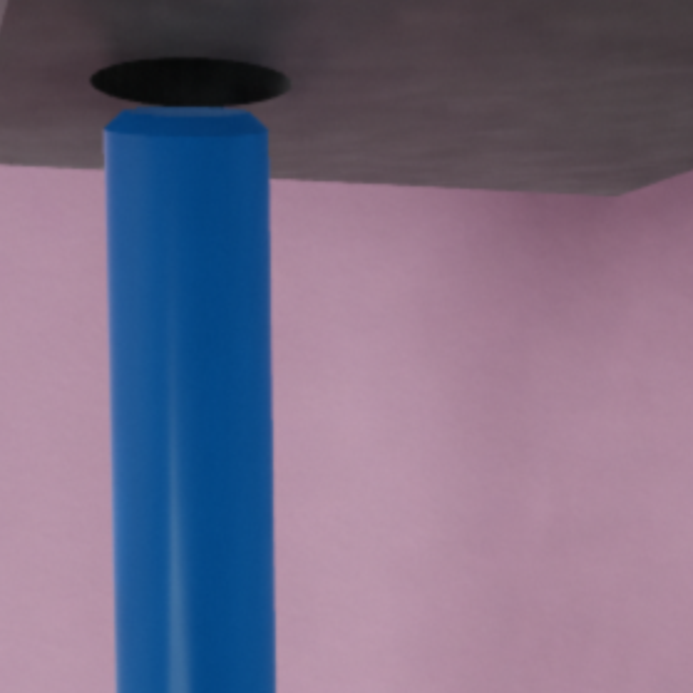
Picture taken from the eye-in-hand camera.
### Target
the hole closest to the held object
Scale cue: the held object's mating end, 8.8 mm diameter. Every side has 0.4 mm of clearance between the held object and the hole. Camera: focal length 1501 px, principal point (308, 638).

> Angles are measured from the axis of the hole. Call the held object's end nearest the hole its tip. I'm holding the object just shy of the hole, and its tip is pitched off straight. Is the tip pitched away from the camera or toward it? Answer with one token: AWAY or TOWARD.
TOWARD

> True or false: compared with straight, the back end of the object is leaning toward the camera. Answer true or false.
false

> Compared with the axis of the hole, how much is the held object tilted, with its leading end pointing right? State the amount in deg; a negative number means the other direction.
0

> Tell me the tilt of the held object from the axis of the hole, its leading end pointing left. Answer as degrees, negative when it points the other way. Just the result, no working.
0

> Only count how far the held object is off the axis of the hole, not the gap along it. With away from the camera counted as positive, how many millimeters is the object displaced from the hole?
-1.6 mm

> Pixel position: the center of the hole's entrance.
(191, 84)

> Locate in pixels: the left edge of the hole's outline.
(89, 82)

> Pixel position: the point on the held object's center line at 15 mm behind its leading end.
(191, 422)

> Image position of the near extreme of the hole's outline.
(191, 57)

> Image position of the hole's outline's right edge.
(292, 85)

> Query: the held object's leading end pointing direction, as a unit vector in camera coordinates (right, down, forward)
[0.01, -0.92, -0.40]

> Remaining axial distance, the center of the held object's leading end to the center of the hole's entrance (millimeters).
1.6 mm

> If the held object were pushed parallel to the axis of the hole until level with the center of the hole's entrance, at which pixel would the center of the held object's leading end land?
(185, 75)
